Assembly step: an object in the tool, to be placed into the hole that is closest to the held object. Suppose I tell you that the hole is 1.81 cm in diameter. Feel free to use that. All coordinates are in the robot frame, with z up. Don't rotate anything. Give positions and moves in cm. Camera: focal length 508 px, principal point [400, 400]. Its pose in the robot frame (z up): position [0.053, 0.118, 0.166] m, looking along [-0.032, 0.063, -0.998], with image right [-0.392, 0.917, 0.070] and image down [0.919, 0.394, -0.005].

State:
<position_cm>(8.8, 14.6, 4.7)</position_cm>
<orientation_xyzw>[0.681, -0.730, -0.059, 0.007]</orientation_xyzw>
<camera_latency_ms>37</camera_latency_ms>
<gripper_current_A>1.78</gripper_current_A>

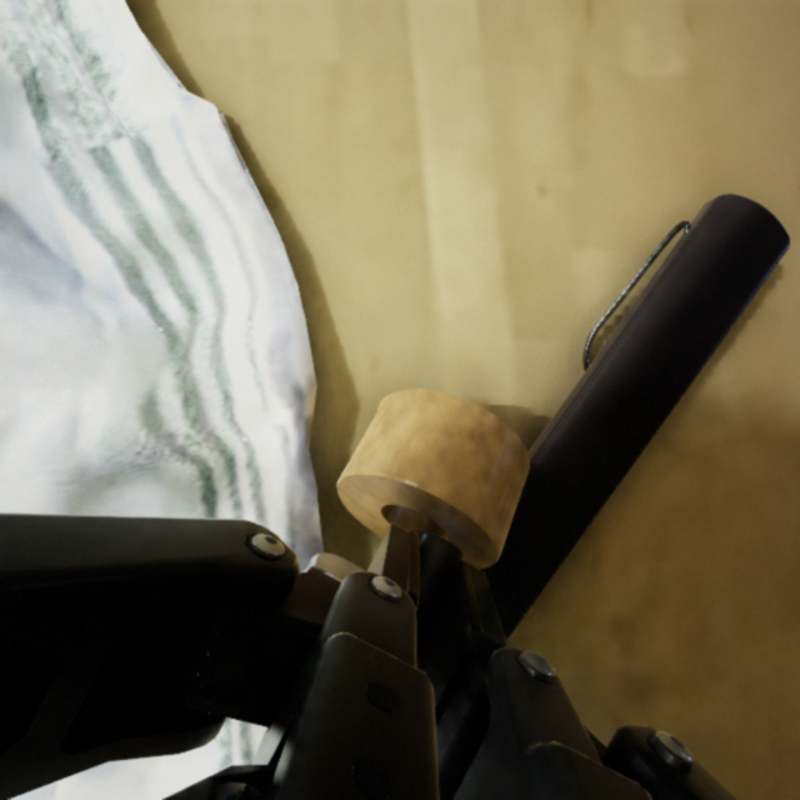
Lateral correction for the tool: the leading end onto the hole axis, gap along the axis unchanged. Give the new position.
(8.9, 14.0, 4.3)
